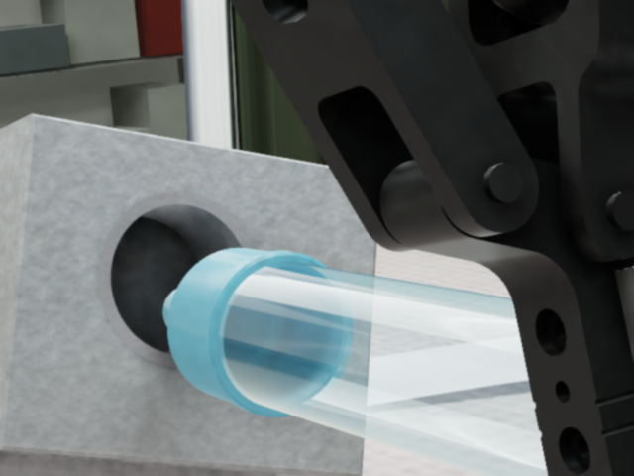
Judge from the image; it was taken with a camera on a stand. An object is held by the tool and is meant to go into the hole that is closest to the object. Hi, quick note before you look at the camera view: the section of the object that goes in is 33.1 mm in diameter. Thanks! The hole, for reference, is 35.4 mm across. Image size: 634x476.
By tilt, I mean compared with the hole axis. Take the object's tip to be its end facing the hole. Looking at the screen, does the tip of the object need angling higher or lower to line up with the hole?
Lower

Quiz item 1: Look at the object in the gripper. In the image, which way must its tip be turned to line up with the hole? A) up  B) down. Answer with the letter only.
B

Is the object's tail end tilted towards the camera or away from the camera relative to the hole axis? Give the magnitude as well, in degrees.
away, 1°

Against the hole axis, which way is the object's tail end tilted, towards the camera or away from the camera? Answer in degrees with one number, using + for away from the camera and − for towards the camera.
1

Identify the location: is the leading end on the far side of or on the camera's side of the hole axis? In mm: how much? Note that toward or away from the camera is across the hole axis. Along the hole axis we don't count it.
camera's side, 2.3 mm

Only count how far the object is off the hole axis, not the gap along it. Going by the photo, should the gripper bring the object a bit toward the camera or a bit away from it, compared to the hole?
A bit away from the camera, 2.3 mm.
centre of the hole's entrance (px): (181, 279)
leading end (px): (183, 310)
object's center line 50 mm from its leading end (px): (289, 336)
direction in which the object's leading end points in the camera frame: [-0.51, -0.07, 0.86]
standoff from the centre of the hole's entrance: 3.5 mm
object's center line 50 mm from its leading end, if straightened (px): (281, 295)
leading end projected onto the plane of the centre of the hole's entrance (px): (177, 311)
